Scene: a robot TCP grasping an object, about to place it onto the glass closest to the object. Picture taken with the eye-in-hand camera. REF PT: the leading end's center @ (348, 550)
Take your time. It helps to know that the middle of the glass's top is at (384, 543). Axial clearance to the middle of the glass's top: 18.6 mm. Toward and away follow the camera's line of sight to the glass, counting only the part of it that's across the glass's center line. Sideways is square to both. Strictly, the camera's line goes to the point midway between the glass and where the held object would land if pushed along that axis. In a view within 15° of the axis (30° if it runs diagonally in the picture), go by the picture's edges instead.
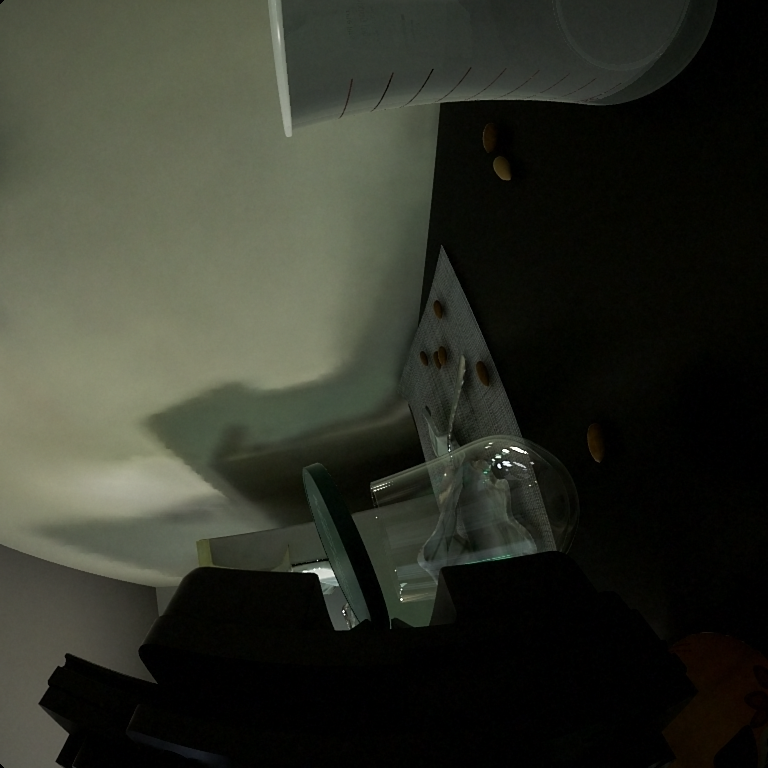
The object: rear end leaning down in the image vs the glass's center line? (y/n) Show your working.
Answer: Leading end at (348, 550)
10 mm back along its center line: (328, 557)
If it were straight, that would be at (327, 554)
The difference has a component of 3.2 px down in the image
At about 2.11 px/mm, that's 3.2 / 2.11 = 1.5 mm
Its rear end leans asin(1.5 / 10) = 9° that way, so its leading end points up in the image
So: Yes
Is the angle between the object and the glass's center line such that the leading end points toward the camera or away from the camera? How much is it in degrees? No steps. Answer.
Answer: Away, 11°
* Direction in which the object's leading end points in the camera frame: [0.90, -0.25, 0.37]
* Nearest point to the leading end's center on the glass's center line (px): (351, 550)
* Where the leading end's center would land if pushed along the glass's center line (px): (387, 541)
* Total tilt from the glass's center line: 14°
